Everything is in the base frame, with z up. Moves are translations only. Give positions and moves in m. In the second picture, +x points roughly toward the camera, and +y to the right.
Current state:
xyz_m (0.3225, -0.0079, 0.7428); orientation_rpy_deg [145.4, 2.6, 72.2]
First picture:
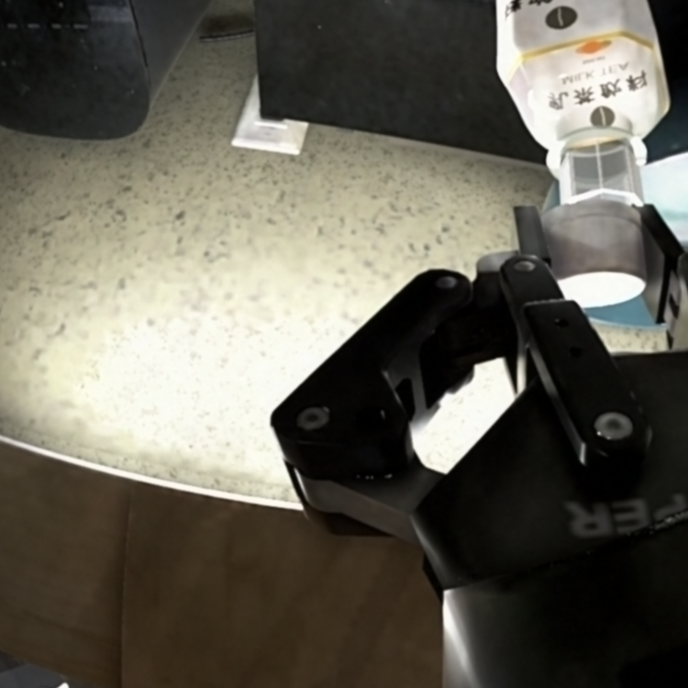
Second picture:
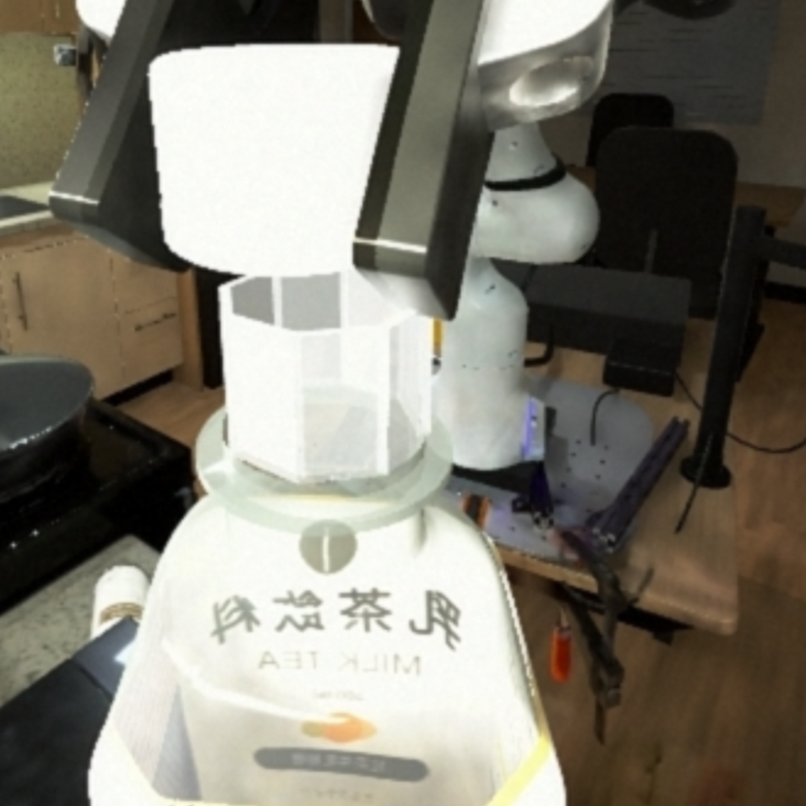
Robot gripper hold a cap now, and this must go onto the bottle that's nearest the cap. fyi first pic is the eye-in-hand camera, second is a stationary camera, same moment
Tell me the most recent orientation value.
[145.4, 2.6, 72.2]
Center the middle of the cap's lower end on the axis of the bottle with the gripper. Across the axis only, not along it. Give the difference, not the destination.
(0.0059, 0.0044, 0.0000)
